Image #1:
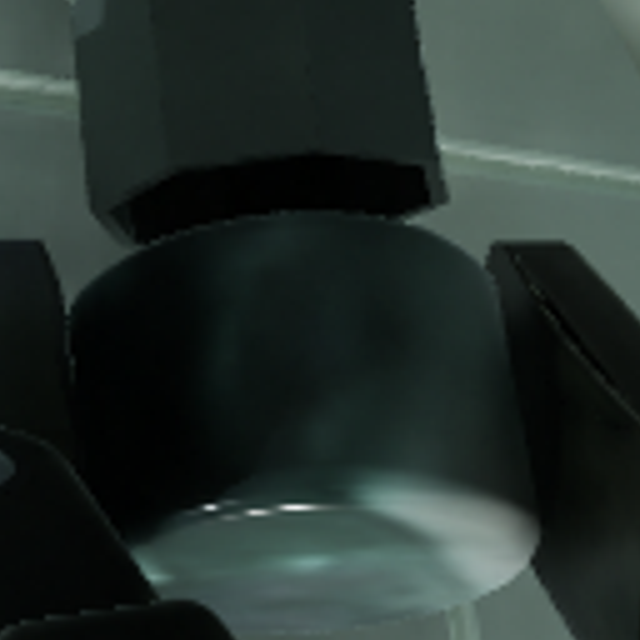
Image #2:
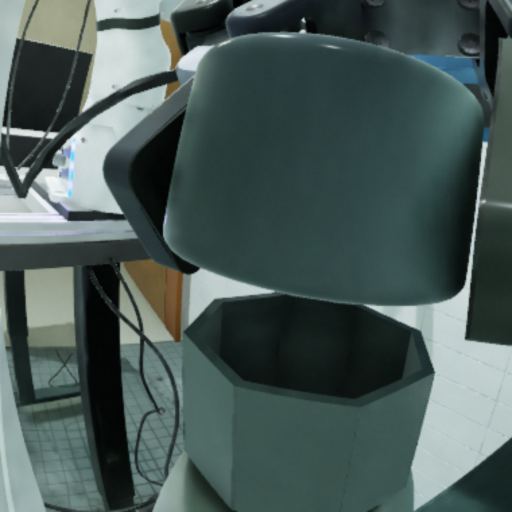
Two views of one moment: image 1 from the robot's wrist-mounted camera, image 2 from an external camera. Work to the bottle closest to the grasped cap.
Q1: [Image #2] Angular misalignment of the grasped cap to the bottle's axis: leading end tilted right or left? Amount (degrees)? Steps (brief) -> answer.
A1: Leading end at (313, 275)
20 mm back along its center line: (340, 115)
If it were straight, that would be at (337, 111)
The difference has a component of 3.8 px right
At about 8.27 px/mm, that's 3.8 / 8.27 = 0.5 mm
Its tail end leans asin(0.5 / 20) = 1° that way, so its leading end points left
Answer: Left, 1°
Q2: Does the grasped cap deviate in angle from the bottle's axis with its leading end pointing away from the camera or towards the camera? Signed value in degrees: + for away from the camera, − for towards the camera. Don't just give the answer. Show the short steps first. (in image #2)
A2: If it were straight, the grasped cap would be seen about 72° from end-on
It's seen about 81° from end-on
Its tail end leans 81 - 72 = 9° away from the camera, so its leading end points towards the camera
Answer: -9
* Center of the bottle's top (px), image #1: (272, 207)
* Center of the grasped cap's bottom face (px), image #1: (273, 299)
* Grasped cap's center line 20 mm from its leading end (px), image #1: (304, 535)
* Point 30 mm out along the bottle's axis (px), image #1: (322, 568)
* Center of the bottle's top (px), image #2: (313, 336)
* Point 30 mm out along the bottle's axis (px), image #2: (347, 95)
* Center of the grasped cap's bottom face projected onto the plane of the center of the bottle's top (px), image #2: (305, 334)
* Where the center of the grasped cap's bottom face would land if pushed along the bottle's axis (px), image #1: (261, 208)
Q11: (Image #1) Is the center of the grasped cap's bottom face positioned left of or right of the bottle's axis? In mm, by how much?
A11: Left, 1.0 mm
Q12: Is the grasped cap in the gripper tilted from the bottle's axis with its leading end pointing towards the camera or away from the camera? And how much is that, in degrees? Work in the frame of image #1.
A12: Away, 10°
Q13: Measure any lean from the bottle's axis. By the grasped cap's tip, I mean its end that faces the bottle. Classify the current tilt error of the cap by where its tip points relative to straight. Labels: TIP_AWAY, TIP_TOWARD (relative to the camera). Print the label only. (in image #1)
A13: TIP_AWAY
